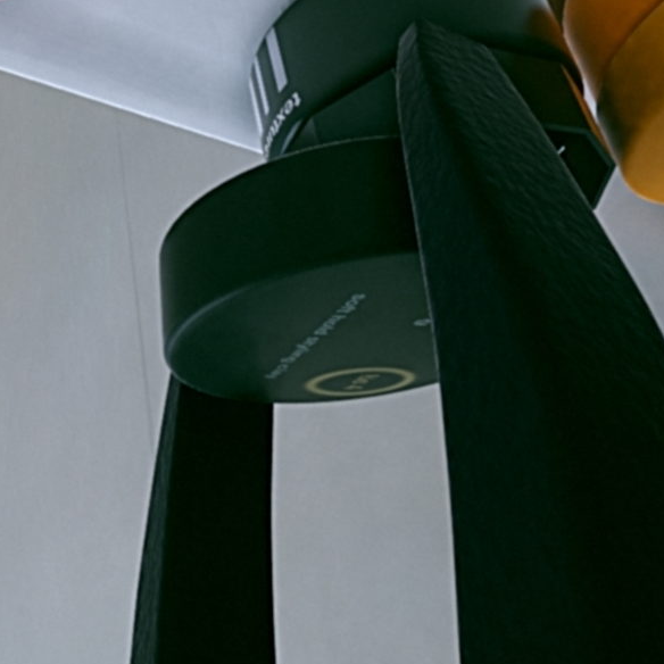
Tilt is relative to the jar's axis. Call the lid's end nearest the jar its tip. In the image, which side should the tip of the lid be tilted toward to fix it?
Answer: Left

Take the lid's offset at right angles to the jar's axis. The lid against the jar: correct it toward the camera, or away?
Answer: away

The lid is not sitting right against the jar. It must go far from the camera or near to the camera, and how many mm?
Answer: Far from the camera, by 9.8 mm.

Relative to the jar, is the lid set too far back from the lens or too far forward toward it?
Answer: Too far forward toward the lens, 9.8 mm.

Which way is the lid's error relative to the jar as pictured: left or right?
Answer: Left

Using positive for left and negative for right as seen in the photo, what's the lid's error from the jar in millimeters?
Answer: +19.0 mm

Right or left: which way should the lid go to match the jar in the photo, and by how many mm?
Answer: Right, 19.0 mm
